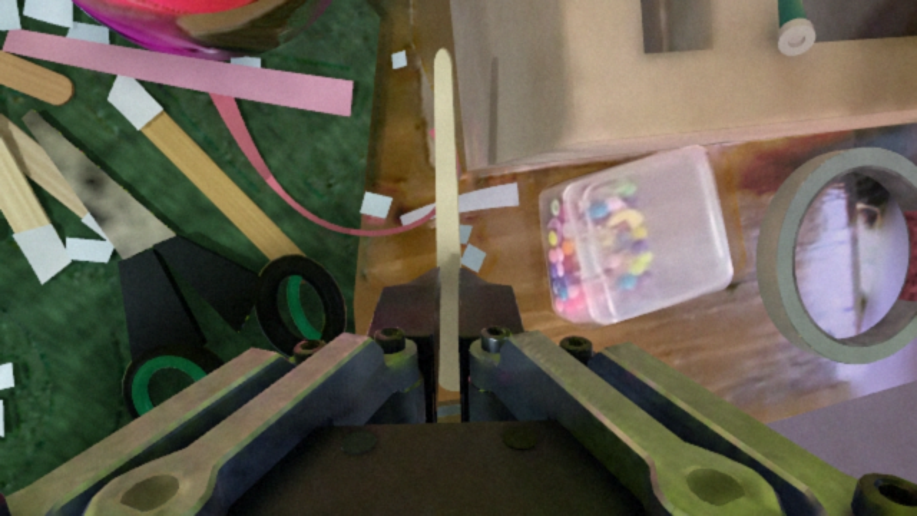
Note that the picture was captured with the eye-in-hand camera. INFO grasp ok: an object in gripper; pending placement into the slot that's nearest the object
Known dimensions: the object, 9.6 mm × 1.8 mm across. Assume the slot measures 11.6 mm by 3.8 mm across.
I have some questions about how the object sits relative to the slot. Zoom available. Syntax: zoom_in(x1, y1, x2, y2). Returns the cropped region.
zoom_in(410, 310, 560, 460)
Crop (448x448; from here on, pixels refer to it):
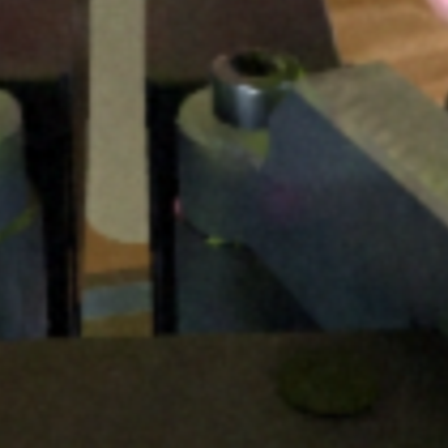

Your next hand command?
Tilt the object's tail end 3° to the near side, pivoting on its leading end. Roll it 19° counterclockwise, as seen from its tail end. Shift the object 2.4 mm to the near side. Then slide it straight in.

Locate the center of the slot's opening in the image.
(129,298)

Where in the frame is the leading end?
(128,238)

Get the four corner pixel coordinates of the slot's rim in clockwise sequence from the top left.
(78,292), (175,279), (180,305), (82,318)

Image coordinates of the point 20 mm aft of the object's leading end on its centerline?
(124,106)

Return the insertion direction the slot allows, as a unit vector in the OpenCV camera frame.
[-0.01, 0.82, 0.57]

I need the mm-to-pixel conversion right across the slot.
8.5

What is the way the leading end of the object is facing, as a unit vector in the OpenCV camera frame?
[0.02, 0.85, 0.52]

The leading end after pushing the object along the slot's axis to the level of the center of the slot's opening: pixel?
(128,282)

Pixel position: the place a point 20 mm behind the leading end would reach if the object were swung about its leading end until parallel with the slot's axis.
(128,113)

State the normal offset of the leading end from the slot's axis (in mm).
2.4
